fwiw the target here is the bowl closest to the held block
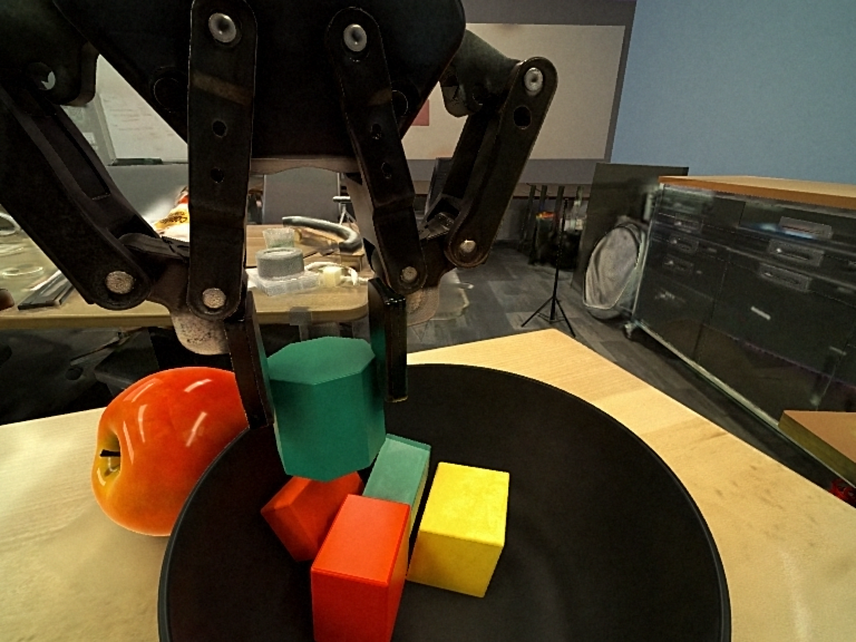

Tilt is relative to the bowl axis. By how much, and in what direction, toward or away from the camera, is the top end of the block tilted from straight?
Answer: 4° away from the camera
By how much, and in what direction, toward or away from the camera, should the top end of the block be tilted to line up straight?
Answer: 4° toward the camera
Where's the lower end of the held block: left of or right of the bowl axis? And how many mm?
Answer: left, 38.2 mm
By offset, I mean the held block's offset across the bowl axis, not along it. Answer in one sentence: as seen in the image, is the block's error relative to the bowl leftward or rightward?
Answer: Its error is leftward.
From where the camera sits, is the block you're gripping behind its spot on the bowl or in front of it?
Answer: Behind
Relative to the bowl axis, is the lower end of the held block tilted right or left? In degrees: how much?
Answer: right, 1°
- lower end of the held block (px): (332, 446)
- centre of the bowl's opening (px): (440, 479)
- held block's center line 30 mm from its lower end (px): (323, 374)
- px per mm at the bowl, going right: 2.8
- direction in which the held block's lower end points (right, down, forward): [0.03, 0.94, 0.33]
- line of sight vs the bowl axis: 46°
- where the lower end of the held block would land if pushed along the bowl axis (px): (333, 455)
